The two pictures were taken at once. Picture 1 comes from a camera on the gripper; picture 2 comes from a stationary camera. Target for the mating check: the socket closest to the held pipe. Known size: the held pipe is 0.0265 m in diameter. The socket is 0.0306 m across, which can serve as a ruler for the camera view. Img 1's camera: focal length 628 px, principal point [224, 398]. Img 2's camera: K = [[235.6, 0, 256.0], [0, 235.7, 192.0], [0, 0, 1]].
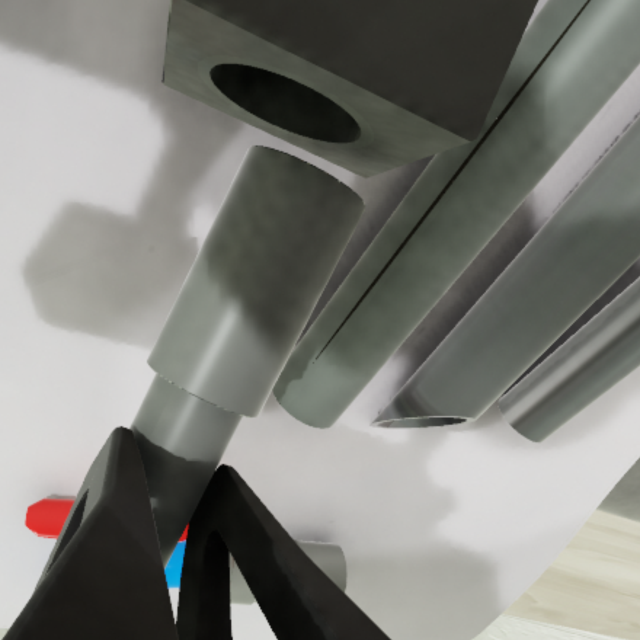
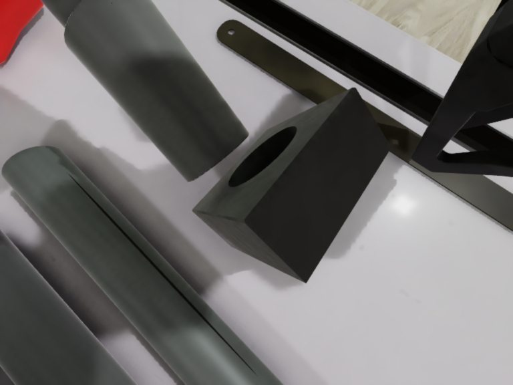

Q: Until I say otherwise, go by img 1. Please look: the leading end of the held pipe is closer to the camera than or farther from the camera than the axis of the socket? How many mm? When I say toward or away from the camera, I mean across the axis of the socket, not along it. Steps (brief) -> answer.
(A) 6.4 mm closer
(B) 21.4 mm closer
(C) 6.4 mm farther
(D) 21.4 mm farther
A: Img 1: leading end at [307, 178], socket at [285, 106]
Img 2: leading end at [218, 157], socket at [260, 155]
Let g be the gap along the axis, d the offset away from img 1's camera, and s the offset to the right in img 1
s ≈ 9.2 mm
In img 1 it looks 10.6 mm out along the axis: 0.96 g + 0.27 d - 0.01 s = 10.6
In img 2 it looks -11.2 mm across the axis (right is positive): -0.6 d - 0.8 s = -11.2
Solving: g = 9.3 mm, d = 6.4 mm
=> C
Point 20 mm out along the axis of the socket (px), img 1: [245, 208]
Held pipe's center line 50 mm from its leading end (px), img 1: [198, 396]
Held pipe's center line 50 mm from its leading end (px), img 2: [103, 16]
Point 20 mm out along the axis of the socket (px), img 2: [221, 109]
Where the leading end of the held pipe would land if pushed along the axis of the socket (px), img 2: [236, 177]
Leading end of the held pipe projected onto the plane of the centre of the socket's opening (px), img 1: [325, 133]

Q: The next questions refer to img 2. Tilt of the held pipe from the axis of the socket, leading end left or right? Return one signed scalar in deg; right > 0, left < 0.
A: -4

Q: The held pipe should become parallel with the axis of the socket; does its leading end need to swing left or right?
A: Right
